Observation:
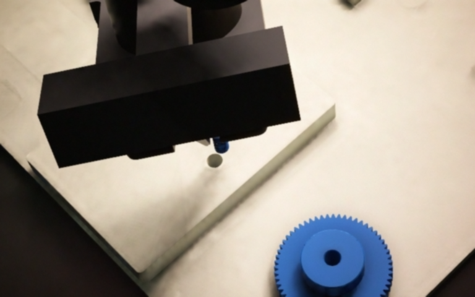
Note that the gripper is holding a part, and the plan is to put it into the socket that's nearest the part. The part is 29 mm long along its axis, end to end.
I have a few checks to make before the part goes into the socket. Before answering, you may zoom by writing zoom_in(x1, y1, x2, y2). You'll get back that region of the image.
zoom_in(160, 100, 260, 200)
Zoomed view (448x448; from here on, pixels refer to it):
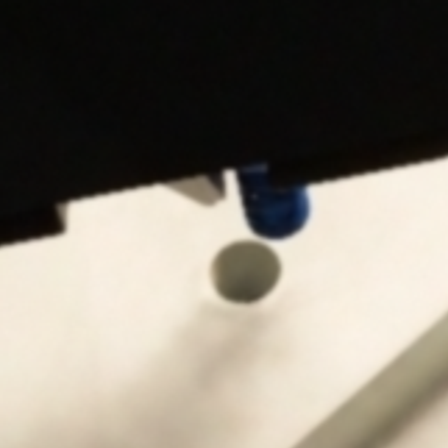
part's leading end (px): [278, 213]
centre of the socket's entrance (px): [244, 271]
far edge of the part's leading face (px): [270, 185]
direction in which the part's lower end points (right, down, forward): [0.10, 0.49, 0.86]
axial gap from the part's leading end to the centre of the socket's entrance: 11 mm
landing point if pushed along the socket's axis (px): [289, 257]
